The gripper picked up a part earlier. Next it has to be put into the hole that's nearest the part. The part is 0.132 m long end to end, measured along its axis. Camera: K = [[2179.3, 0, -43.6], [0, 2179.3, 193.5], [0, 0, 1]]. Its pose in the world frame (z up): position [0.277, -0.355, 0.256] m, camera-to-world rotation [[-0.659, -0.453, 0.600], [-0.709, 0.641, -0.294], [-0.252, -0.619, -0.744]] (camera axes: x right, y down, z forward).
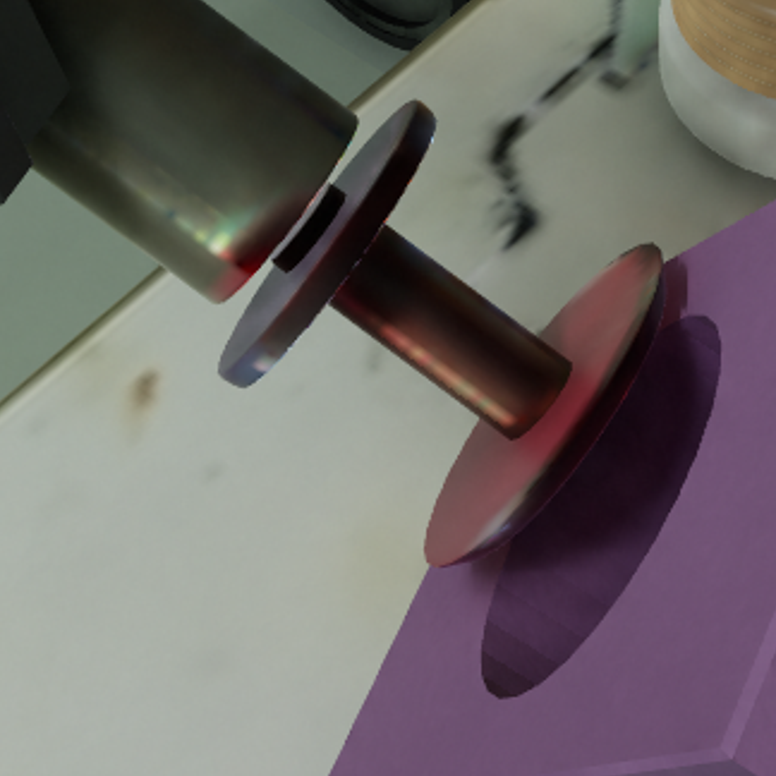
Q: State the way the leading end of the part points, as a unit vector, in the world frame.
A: [-0.81, -0.18, -0.56]
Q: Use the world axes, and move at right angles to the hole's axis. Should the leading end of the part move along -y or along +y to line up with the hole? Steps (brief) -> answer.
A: Move toward the bottom of the picture ≈ 4.2 mm, along [0.00, 0.90, -0.43]
Move to the far side ≈ -12.6 mm, along [0.61, -0.34, -0.72]
y: 4.2 × 0.9 + -12.6 × -0.34 = 8.1 mm
Final answer: +y
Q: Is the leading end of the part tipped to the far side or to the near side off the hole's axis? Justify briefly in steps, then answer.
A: Leading end at [562, 417]
30 mm back along its center line: [271, 200]
If it were straight, that would be at [255, 225]
The difference has a component of 1.4 px to the far side
At about 1.6 px/mm, that's 1.4 / 1.6 = 0.9 mm
Its back end leans asin(0.9 / 30) = 2° that way, so its leading end points to the near side
Final answer: near side
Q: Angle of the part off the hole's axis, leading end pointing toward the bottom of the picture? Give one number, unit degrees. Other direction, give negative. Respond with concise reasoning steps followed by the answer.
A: Leading end at [562, 417]
30 mm back along its center line: [271, 200]
If it were straight, that would be at [255, 225]
The difference has a component of 29.2 px toward the top of the picture
At about 12.11 px/mm, that's 29.2 / 12.11 = 2.4 mm
Its back end leans asin(2.4 / 30) = 5° that way, so its leading end points toward the bottom of the picture
Final answer: 5
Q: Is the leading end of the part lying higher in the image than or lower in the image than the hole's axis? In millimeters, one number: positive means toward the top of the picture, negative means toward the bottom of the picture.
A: 4.2
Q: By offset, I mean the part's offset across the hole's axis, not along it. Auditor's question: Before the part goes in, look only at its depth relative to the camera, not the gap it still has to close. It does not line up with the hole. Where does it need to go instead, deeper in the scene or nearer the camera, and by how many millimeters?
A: Nearer the camera, 12.6 mm
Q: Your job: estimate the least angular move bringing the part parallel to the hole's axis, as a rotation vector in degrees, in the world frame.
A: [-3, 0, 4]
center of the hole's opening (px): [597, 501]
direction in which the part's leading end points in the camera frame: [0.80, 0.60, -0.02]
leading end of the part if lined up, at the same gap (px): [575, 487]
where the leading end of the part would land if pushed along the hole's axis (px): [583, 430]
